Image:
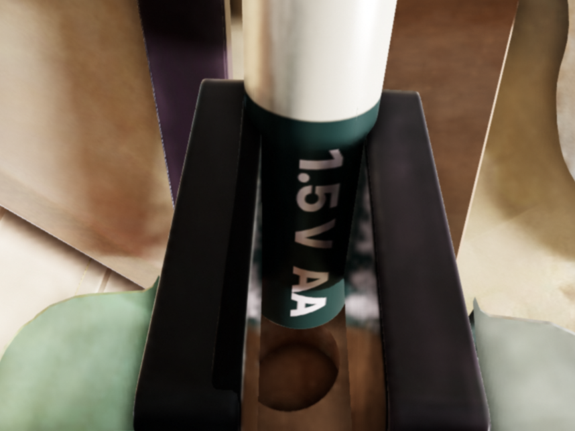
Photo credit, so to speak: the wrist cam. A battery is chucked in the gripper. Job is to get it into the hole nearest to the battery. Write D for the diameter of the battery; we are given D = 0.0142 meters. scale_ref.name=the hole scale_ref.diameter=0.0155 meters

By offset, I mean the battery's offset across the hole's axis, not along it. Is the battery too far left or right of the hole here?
right
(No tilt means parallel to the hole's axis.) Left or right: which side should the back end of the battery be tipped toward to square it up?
Left
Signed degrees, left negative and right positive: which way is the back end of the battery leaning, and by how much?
+9°
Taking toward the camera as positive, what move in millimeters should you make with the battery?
4.2 mm
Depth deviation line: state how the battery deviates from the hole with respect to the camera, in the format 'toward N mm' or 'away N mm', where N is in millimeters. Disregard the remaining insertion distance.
away 4.2 mm
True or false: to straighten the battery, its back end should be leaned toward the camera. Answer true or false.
true
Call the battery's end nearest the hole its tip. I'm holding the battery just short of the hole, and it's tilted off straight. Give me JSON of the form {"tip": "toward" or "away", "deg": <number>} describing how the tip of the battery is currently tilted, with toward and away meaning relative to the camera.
{"tip": "toward", "deg": 7}
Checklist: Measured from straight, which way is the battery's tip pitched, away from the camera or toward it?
The tip is pitched 7° toward the camera.
